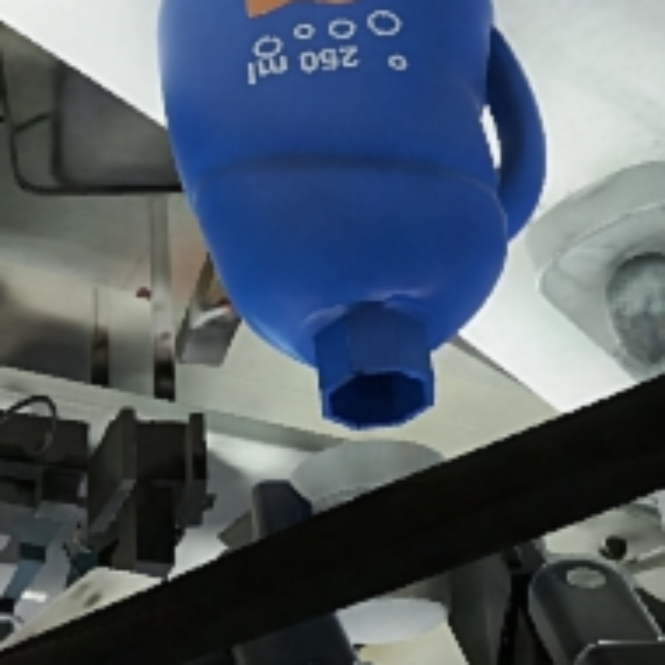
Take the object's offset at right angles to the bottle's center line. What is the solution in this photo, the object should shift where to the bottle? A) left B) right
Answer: B

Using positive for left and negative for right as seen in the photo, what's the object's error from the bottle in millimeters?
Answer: +3 mm

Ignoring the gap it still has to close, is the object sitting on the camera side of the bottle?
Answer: Yes

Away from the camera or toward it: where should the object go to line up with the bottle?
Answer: Away from it

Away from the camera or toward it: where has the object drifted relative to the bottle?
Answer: Toward it
